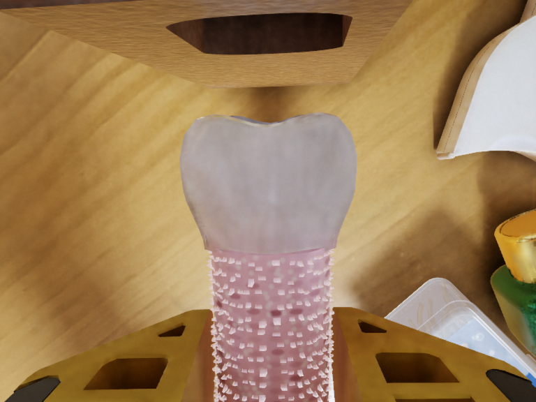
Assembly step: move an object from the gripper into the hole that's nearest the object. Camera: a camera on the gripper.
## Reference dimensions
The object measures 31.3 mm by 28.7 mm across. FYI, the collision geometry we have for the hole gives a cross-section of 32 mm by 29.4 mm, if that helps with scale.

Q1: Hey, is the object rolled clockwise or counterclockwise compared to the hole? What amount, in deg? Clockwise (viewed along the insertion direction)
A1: Clockwise, 5°

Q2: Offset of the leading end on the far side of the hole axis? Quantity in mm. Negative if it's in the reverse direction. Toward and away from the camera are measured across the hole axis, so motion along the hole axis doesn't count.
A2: -1.8

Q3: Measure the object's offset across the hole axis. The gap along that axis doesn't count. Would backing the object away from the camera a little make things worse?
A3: No

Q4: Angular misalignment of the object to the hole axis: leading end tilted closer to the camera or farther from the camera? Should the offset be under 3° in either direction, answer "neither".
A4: neither

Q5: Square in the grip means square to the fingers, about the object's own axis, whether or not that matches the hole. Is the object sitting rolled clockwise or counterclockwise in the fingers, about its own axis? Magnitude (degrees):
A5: Counterclockwise, 1°
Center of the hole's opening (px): (265, 38)
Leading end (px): (268, 113)
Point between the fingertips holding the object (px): (272, 321)
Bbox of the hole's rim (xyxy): [170, 12, 351, 54]
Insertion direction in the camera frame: [-0.03, -0.98, -0.17]

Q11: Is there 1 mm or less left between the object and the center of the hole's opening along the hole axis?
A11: No
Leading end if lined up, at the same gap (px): (267, 114)
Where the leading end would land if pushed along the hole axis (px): (266, 36)
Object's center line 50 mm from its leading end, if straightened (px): (274, 363)
